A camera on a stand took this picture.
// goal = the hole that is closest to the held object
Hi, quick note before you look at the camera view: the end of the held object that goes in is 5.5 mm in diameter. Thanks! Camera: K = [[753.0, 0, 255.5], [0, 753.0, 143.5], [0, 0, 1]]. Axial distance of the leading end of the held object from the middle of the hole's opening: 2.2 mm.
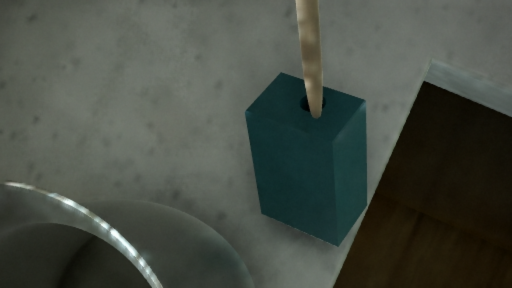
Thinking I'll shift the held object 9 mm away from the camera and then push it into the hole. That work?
Yes. It's already straight, so go ahead.
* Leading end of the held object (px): (316, 116)
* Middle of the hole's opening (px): (312, 102)
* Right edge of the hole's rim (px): (326, 101)
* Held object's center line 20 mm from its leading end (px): (312, 61)
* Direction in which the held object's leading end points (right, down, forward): [0.12, 0.72, 0.69]
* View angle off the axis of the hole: 48 degrees
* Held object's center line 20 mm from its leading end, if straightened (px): (312, 61)
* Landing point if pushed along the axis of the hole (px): (316, 122)
